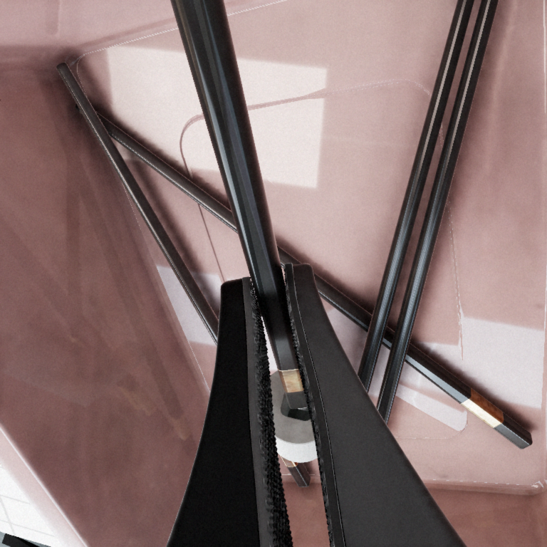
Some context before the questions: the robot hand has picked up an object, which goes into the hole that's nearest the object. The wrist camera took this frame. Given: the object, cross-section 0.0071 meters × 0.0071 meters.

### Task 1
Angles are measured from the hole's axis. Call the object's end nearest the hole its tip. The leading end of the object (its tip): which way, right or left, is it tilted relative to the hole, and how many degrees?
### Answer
Right, 3°
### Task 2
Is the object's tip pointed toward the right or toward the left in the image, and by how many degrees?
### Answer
Toward the right, 3°
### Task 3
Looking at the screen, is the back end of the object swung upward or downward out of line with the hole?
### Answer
upward
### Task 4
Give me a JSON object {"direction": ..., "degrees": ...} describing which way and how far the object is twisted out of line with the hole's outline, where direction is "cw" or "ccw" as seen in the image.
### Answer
{"direction": "ccw", "degrees": 19}
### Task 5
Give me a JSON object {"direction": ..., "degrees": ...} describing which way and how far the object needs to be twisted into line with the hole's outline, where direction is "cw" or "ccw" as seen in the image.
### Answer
{"direction": "cw", "degrees": 19}
